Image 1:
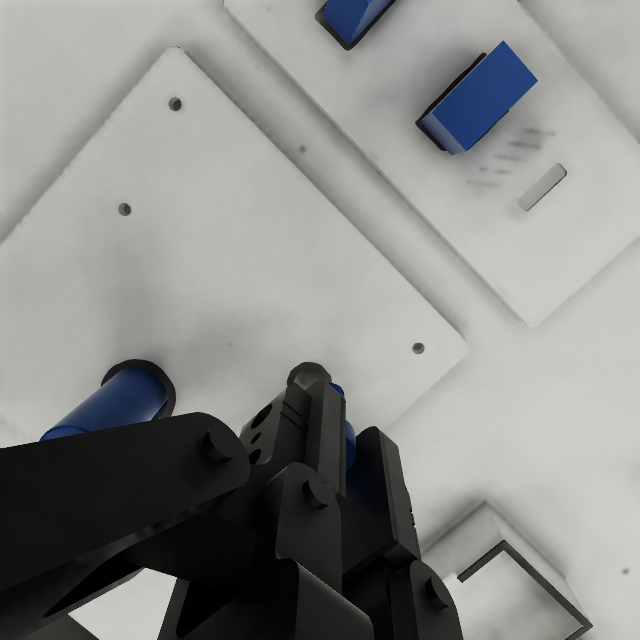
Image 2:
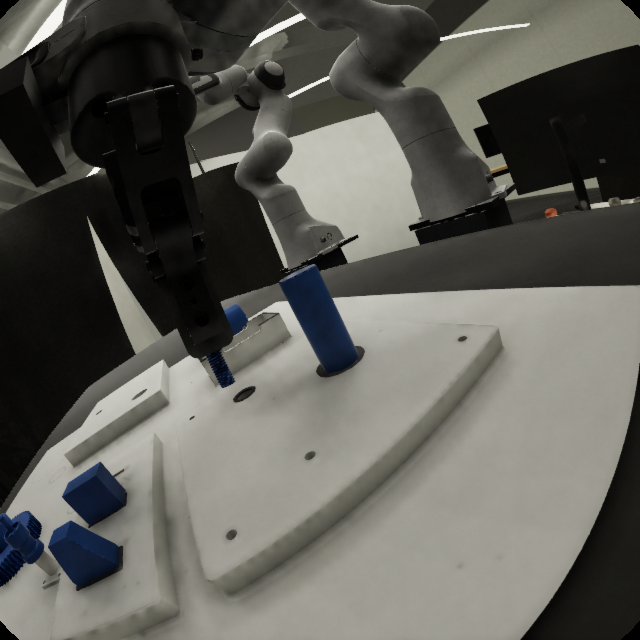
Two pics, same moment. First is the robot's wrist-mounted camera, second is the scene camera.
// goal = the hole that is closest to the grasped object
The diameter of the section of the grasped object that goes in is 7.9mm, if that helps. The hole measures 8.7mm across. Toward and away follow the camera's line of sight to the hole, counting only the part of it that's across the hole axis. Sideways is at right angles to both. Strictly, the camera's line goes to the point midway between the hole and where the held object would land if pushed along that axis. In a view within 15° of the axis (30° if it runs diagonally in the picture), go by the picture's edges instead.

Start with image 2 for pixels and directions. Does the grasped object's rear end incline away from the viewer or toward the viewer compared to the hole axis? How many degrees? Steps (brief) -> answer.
Leading end at (228, 384)
10 mm back along its center line: (218, 365)
If it were straight, that would be at (217, 367)
The difference has a component of 0.6 px away from the viewer
At about 0.49 px/mm, that's 0.6 / 0.49 = 1.2 mm
Its rear end leans asin(1.2 / 10) = 7° that way, so its leading end points toward the viewer
Answer: Away, 7°
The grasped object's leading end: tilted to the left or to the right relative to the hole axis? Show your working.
Leading end at (228, 384)
10 mm back along its center line: (218, 365)
If it were straight, that would be at (217, 367)
The difference has a component of 2.0 px to the right
At about 2.08 px/mm, that's 2.0 / 2.08 = 1.0 mm
Its rear end leans asin(1.0 / 10) = 6° that way, so its leading end points to the left
Answer: Left
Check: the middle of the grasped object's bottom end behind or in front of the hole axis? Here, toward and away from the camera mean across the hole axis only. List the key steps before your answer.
Image 2: leading end at (228, 384), hole at (244, 394)
Image 1: leading end at (329, 394), hole at (309, 384)
Let g be the gap along the axis, d the offset away from image 2's camera, and s the offset to the right in image 2
s ≈ -4.0 mm
In image 2 it looks 7.9 mm out along the axis: 0.94 g + 0.35 d + 0.01 s = 7.9
In image 1 it looks 5.8 mm across the axis (right is positive): 0.76 d - 0.65 s = 5.8
Solving: g = 6.9 mm, d = 4.2 mm
Answer: Behind
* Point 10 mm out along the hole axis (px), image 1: (307, 396)
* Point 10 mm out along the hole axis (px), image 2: (233, 376)
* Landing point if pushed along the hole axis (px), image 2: (235, 395)
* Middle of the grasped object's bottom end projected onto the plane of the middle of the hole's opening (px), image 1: (330, 385)
